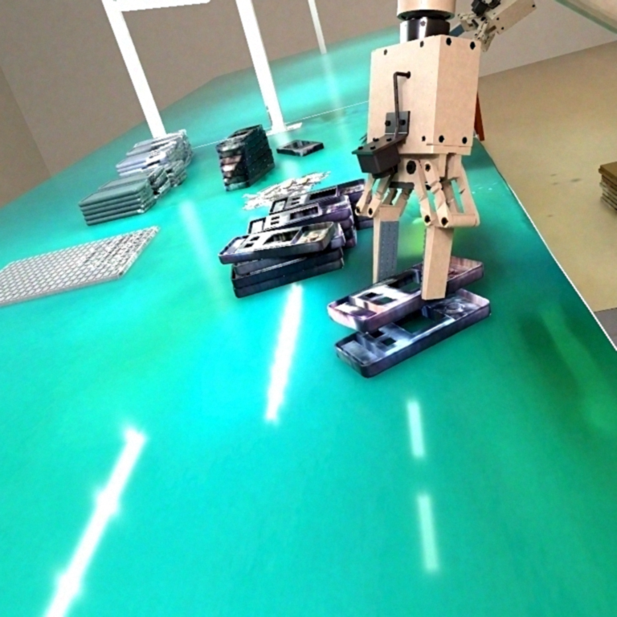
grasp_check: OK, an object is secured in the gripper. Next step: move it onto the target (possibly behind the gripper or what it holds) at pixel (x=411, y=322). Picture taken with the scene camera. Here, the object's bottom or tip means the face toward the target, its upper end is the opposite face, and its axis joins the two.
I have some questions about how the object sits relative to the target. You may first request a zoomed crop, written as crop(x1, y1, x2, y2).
crop(310, 210, 580, 480)
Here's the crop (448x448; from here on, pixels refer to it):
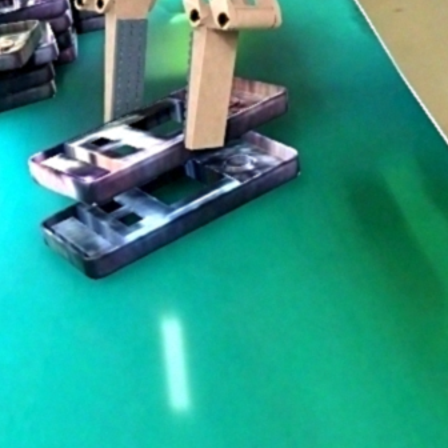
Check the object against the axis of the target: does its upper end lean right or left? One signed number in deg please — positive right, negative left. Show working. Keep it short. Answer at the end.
Bottom at (162, 145)
10 mm back along its center line: (159, 127)
If it were straight, that would be at (158, 128)
The difference has a component of 0.8 px right
At about 2.02 px/mm, that's 0.8 / 2.02 = 0.4 mm
Its upper end leans asin(0.4 / 10) = 2° that way, so its bottom points left
=> 2
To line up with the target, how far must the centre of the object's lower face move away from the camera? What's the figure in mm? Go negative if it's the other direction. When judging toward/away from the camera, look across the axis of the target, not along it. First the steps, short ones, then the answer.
Bottom at (162, 145), target at (167, 187)
Gap along the axis ≈ 23.4 mm
Pushed straight on, it lands at (171, 185)
Its miss has a component of 1.6 px away from the camera
Scale that way ≈ 0.94 px/mm
Offset = 1.6 / 0.94 = 1.7 mm
=> -1.7
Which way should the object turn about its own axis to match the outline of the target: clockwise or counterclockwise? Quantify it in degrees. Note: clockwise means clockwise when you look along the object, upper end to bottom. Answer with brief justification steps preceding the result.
Across its bottom, its midline runs from (59, 194) to (255, 101)
Matched to the target, that would run from (50, 190) to (265, 104)
So it's rolled about 7° counterclockwise
=> clockwise, 7°
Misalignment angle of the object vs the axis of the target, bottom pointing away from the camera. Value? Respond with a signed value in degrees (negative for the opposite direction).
-4
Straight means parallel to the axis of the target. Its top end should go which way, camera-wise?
Toward the camera.
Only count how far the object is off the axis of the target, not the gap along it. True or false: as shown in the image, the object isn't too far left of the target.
True
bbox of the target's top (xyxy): [33, 123, 304, 263]
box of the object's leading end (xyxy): [28, 93, 294, 208]
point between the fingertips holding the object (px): (160, 139)
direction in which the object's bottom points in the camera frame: [0.22, 0.91, 0.36]
